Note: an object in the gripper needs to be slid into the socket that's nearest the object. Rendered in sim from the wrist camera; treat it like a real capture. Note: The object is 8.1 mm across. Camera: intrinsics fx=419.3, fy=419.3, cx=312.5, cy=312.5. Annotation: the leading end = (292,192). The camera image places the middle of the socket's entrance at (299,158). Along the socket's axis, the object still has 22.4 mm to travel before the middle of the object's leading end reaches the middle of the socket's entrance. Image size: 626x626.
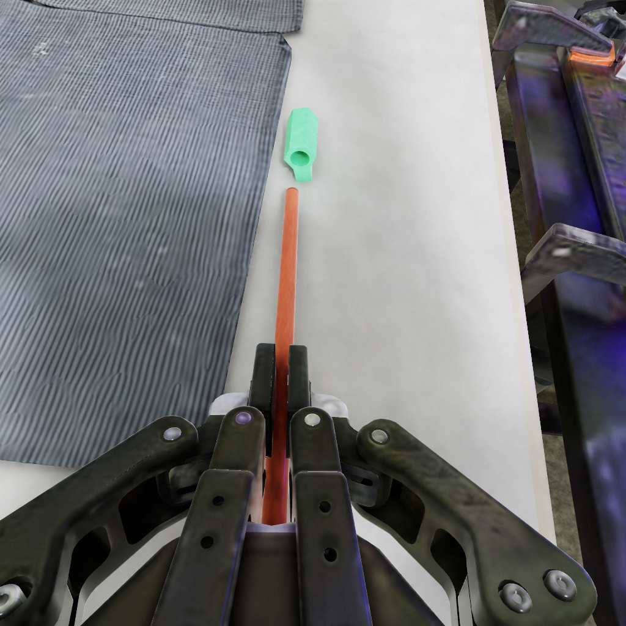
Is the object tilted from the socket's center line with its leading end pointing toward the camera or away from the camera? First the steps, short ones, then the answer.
If it were straight, the object would be seen about 47° from end-on
It's seen about 33° from end-on
Its rear end leans 47 - 33 = 14° toward the camera, so its leading end points away from the camera
So: Away
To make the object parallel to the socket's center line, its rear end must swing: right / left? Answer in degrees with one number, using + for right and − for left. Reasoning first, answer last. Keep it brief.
Leading end at (292,192)
50 mm back along its center line: (289,248)
If it were straight, that would be at (286,263)
The difference has a component of 1.6 px right
At about 1.92 px/mm, that's 1.6 / 1.92 = 0.8 mm
Its rear end leans asin(0.8 / 50) = 1° that way, so its leading end points left
So: -1
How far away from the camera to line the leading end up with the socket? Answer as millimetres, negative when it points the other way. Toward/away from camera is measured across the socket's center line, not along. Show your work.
Leading end at (292,192), socket at (299,158)
Gap along the axis ≈ 22.4 mm
Pushed straight in, it lands at (294,165)
Its miss has a component of 6.9 px away from the camera
Scale that way ≈ 1.27 px/mm
Offset = 6.9 / 1.27 = 5.4 mm
So: -5.4
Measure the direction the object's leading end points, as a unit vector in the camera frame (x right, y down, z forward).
[0.00, -0.76, 0.66]
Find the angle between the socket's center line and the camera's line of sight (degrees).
43°
